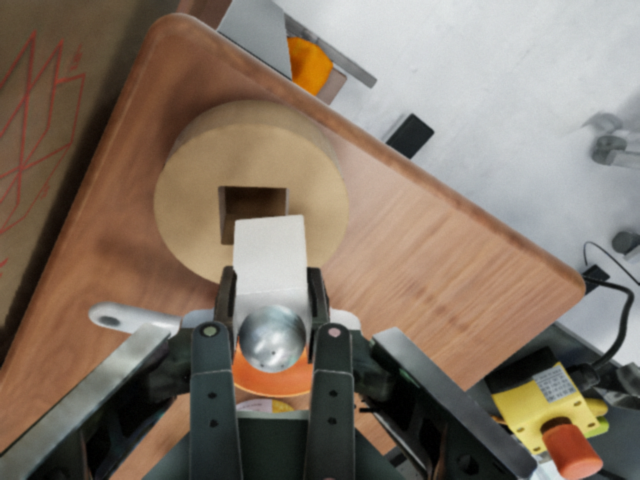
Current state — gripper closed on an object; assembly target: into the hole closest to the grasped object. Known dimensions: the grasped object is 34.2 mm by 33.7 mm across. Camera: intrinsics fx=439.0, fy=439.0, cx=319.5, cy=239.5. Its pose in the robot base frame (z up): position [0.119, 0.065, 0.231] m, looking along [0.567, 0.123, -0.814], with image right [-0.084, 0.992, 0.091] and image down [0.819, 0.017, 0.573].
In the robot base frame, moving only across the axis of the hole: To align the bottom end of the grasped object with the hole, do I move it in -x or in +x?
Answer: -x
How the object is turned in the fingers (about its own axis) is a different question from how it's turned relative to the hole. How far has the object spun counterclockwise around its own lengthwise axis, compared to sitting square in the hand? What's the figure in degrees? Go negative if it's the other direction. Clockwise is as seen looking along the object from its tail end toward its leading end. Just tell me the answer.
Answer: 8
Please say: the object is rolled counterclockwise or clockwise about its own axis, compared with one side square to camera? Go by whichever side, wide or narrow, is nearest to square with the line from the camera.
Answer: Counterclockwise
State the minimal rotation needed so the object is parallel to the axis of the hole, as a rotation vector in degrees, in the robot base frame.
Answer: [0, 4, 0]
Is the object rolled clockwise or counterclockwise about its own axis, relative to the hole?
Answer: Counterclockwise
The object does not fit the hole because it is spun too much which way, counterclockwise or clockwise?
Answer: counterclockwise
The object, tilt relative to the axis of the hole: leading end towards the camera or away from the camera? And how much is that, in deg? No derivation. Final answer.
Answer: Away, 4°
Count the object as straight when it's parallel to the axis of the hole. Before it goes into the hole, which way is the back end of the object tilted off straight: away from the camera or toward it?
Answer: The back end is tilted 4° toward the camera.
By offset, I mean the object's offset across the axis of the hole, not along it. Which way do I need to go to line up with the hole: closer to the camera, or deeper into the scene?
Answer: Closer to the camera.
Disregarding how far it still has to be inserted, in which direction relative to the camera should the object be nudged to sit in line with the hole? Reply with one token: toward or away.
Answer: toward
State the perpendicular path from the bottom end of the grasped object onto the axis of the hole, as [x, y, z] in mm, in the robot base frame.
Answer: [-9.4, -9.8, 0.0]
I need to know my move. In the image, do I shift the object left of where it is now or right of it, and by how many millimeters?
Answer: Left of it, 9.9 mm
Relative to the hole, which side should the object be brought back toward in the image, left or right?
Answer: Left
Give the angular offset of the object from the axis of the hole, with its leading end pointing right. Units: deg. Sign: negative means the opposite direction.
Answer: 0
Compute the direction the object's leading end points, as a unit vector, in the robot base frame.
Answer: [0.08, 0.00, -1.00]
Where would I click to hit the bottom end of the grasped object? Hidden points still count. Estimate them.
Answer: x=272, y=245
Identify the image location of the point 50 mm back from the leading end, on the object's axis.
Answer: x=272, y=308
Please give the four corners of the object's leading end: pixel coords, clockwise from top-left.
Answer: x=234, y=219, x=303, y=213, x=307, y=270, x=244, y=276
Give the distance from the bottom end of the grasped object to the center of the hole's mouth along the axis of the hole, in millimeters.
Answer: 12.0 mm
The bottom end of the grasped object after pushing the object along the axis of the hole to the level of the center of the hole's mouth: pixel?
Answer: x=272, y=232
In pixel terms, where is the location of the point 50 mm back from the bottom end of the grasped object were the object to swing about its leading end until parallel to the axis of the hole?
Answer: x=273, y=315
